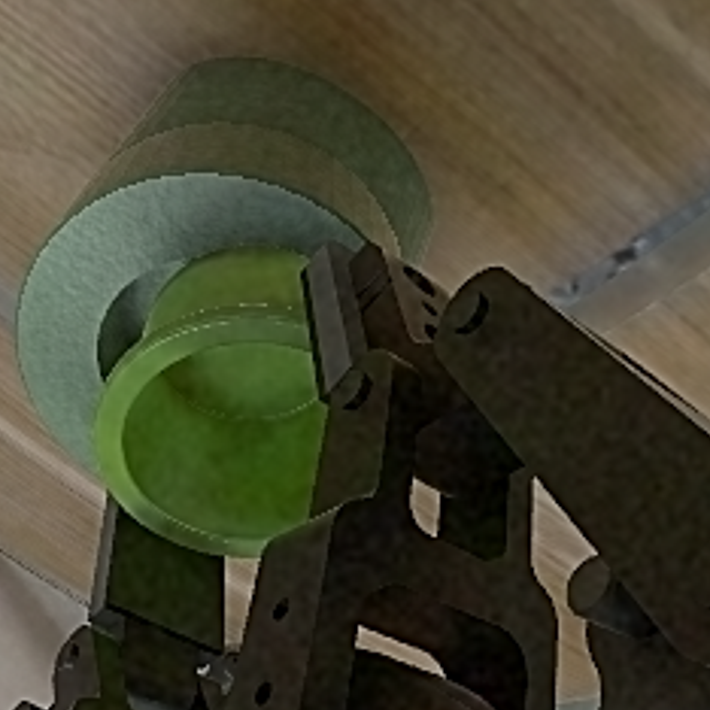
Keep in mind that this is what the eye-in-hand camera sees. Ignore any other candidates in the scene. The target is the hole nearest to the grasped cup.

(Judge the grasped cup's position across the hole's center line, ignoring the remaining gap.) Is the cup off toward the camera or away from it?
toward

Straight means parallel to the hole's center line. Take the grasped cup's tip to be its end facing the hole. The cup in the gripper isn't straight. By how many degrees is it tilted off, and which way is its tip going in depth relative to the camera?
3°, tip toward the camera

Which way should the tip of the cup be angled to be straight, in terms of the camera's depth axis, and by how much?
Away from the camera, 3°

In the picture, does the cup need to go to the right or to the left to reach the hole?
It needs to go to the left.

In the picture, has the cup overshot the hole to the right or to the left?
It has overshot to the right.

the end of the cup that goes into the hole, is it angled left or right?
left

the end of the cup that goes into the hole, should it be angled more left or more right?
right

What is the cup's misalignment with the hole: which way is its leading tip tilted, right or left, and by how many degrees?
Left, 5 degrees
